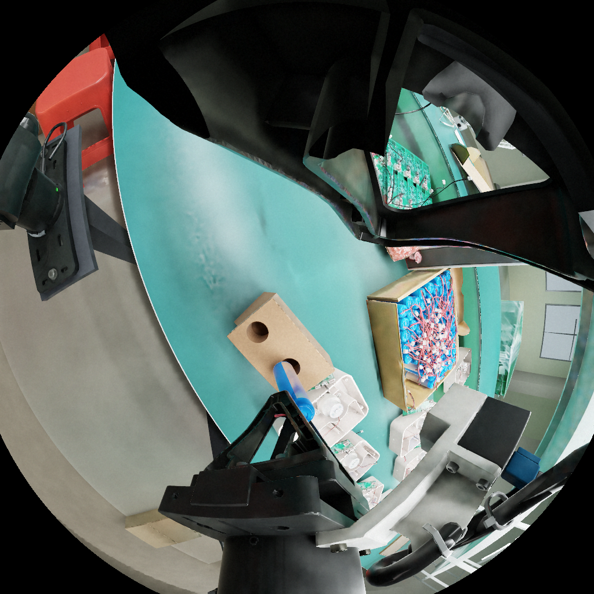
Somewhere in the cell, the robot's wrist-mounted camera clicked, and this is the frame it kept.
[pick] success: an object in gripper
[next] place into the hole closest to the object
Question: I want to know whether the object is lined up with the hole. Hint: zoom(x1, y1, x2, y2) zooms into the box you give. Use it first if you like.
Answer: zoom(220, 340, 320, 440)
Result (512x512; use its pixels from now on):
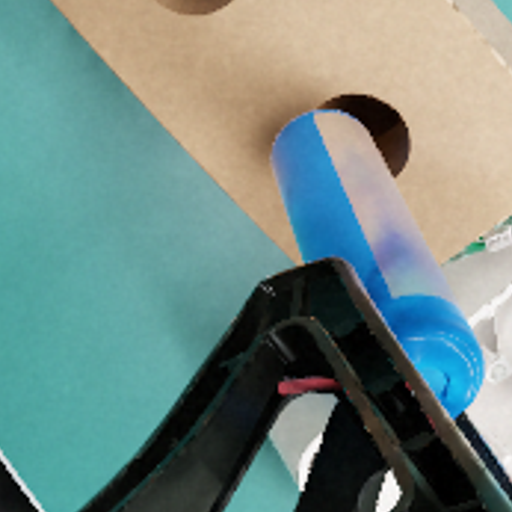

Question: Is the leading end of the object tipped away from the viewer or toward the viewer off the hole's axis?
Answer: Toward

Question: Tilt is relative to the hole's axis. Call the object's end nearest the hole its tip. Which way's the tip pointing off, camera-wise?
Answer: Toward the camera.

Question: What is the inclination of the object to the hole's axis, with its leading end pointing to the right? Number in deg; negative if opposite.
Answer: -15

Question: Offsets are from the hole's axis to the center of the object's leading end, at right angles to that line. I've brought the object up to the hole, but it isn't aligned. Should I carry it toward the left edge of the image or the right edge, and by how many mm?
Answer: The right edge, 6 mm

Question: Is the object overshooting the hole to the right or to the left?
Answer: left
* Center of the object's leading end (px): (320,152)
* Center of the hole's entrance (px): (355,144)
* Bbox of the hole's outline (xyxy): [300, 93, 410, 192]
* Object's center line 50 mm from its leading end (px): (392,318)
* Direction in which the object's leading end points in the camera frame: [-0.25, -0.18, 0.95]
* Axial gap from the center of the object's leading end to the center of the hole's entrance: 5 mm
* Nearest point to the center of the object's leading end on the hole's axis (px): (354,155)
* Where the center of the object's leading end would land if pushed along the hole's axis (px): (322,141)
